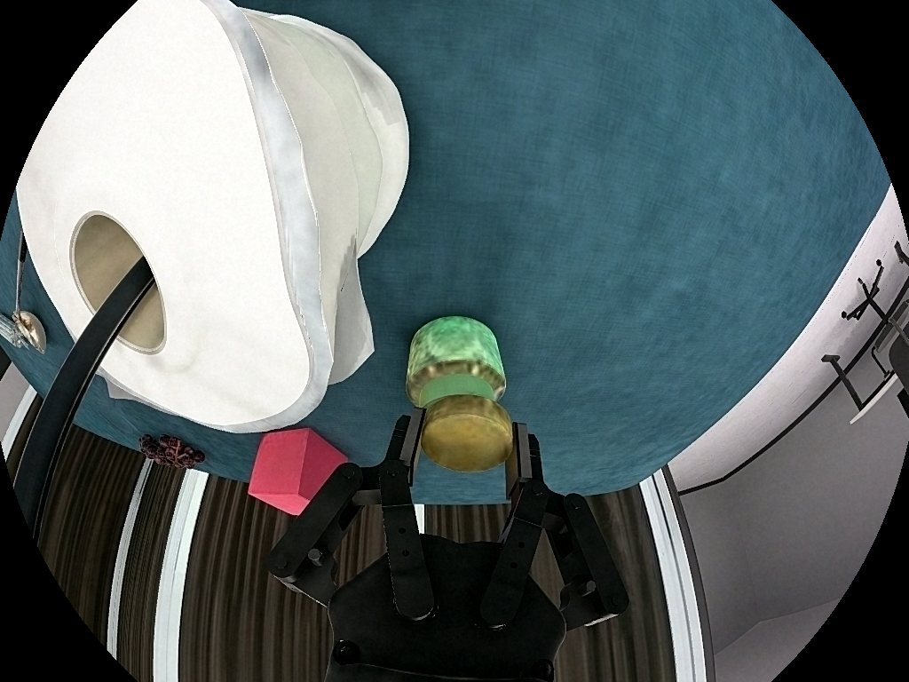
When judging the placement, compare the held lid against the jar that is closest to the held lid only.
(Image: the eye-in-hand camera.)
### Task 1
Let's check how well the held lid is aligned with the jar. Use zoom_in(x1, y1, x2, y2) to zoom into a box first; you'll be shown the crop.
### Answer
zoom_in(380, 340, 550, 510)
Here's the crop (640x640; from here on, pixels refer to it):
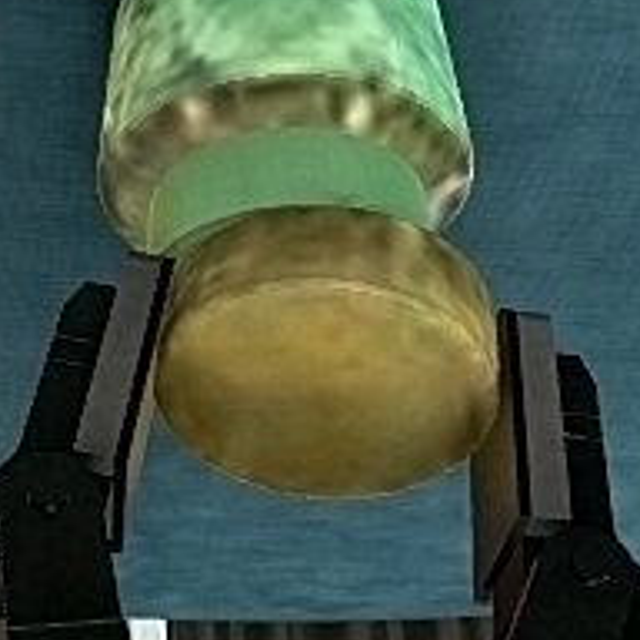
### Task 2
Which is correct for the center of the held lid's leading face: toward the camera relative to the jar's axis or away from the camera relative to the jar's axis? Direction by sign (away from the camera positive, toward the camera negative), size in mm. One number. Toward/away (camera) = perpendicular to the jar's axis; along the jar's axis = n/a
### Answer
0.7
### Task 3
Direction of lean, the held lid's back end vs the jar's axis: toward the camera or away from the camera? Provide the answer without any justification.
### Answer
Toward
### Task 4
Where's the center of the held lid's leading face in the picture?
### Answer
(330, 325)
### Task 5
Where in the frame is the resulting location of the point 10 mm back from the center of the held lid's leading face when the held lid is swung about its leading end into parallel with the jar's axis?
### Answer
(335, 387)
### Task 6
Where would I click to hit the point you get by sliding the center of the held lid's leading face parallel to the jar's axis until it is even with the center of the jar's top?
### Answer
(328, 288)
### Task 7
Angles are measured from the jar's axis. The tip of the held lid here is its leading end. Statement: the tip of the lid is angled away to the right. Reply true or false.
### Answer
true
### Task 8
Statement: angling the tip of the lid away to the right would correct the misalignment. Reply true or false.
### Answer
false
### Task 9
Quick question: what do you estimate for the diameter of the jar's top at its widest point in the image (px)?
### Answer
290
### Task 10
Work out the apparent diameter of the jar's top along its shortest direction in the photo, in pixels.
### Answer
150
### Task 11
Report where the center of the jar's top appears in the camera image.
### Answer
(291, 288)
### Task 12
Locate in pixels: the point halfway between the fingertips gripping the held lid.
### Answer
(328, 349)
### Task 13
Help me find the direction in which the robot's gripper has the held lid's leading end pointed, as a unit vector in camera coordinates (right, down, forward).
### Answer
[0.10, -0.54, 0.83]
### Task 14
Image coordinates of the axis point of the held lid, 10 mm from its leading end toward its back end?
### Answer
(325, 378)
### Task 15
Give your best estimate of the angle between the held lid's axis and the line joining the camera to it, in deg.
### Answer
48
